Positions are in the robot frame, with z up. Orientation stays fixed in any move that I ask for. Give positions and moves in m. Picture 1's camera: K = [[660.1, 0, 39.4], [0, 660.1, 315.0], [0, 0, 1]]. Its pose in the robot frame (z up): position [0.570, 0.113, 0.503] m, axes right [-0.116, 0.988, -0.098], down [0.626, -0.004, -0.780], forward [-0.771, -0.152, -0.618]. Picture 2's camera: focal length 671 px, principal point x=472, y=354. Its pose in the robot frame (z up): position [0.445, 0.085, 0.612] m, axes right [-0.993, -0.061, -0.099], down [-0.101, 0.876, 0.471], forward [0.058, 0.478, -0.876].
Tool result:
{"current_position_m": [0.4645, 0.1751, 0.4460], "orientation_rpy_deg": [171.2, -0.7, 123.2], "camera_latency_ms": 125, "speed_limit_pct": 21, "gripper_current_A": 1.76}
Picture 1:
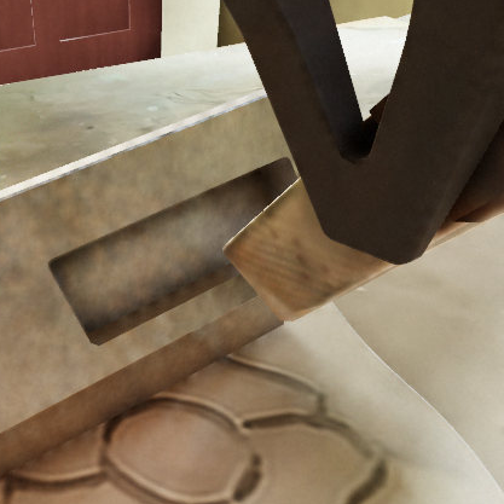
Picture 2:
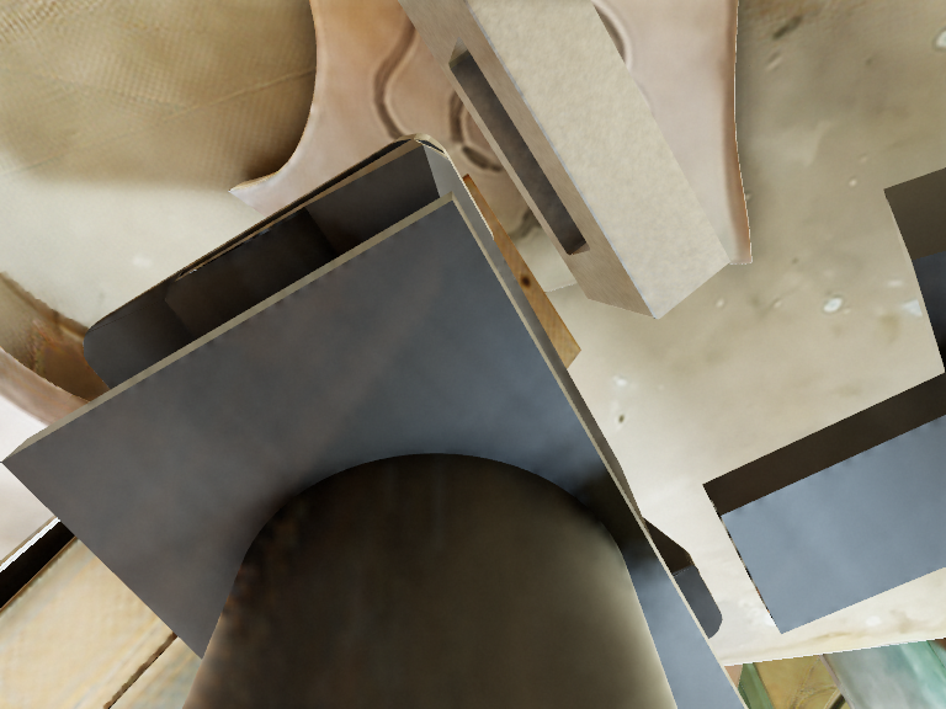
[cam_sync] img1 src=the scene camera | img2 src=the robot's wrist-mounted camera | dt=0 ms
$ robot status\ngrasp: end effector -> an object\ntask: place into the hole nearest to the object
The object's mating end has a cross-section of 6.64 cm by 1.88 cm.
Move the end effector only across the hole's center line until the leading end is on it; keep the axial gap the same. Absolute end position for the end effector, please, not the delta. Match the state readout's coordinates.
[0.4786, 0.1511, 0.4525]
